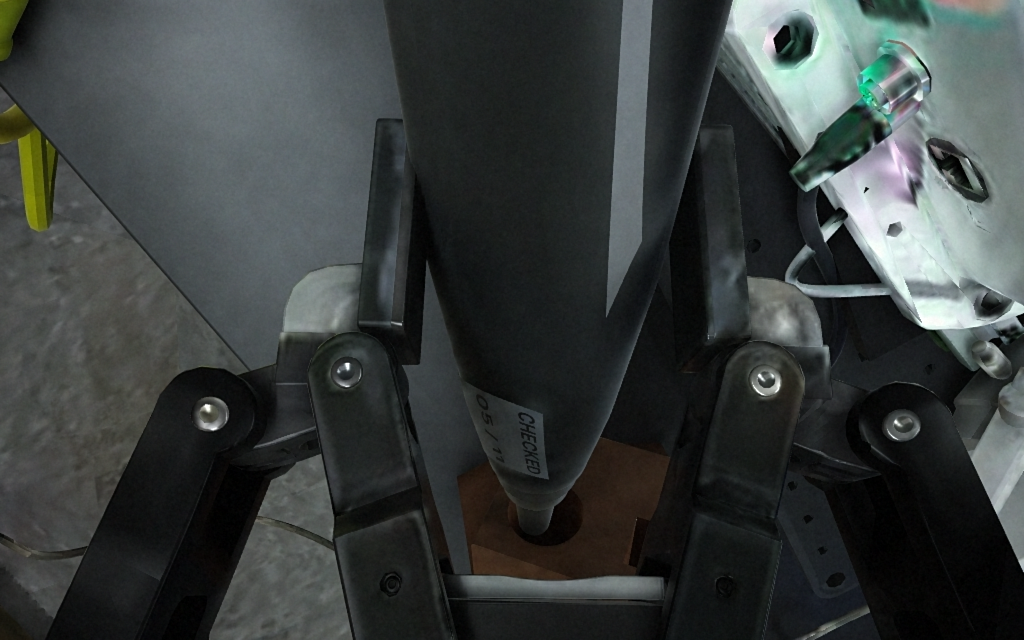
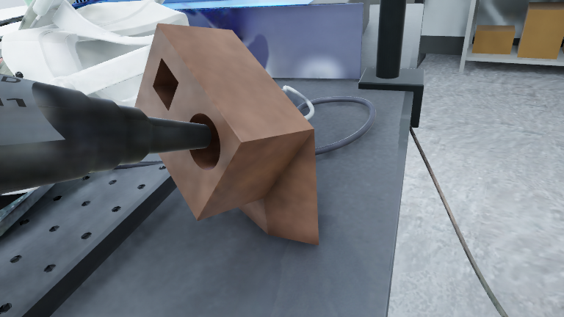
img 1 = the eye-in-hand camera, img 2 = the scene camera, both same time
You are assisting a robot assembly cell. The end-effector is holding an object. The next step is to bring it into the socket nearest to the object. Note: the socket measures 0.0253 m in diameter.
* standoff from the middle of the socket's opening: 2.9 mm
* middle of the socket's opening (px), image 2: (202, 142)
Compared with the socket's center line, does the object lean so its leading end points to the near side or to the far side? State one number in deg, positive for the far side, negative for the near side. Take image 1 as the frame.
9
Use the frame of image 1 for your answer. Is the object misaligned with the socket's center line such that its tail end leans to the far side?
no
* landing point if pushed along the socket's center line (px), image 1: (534, 525)
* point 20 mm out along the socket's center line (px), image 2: (160, 149)
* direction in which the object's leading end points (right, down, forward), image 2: [0.65, -0.04, 0.76]
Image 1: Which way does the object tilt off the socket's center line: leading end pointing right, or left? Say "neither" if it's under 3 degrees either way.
neither
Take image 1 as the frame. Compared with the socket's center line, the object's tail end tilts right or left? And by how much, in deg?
0 degrees
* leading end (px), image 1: (534, 520)
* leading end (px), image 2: (203, 136)
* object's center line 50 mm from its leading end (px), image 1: (536, 446)
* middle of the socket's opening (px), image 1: (545, 511)
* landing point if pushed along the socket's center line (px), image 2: (209, 135)
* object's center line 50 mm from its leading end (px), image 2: (73, 134)
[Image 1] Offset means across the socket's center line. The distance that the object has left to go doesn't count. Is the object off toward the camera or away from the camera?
toward the camera
